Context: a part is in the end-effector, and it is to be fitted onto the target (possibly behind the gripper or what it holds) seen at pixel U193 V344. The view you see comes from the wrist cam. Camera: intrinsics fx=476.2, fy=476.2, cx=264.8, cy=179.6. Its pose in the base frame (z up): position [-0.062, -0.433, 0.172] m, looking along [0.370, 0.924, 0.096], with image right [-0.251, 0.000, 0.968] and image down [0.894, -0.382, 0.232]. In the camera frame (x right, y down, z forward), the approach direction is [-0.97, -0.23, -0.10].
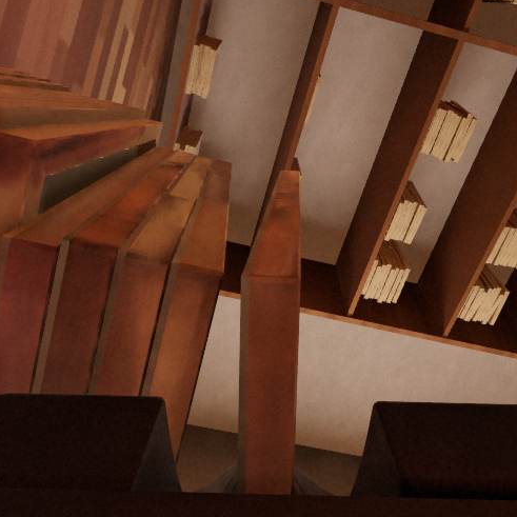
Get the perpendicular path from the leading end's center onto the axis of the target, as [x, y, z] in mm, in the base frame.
[11.8, 14.7, 0.0]
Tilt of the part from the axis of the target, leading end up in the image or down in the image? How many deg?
down, 7.5°
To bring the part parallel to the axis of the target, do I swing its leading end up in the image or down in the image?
up
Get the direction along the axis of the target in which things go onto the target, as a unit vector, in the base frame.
[0.00, 0.00, -1.00]
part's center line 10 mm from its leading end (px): (287, 363)
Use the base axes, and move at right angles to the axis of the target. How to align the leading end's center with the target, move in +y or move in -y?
+y
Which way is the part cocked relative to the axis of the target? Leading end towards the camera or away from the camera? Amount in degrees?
away, 12.9°
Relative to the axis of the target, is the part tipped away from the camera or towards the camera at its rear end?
towards
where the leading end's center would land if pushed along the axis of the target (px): (193, 347)
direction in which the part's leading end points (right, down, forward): [-1.00, -0.03, 0.07]
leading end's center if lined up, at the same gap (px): (260, 358)
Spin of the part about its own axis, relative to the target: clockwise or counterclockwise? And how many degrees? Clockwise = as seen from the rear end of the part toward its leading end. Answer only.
clockwise, 0.9°
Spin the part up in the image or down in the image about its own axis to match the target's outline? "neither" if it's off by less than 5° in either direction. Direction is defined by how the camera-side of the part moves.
neither
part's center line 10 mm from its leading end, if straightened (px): (286, 366)
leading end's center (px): (266, 362)
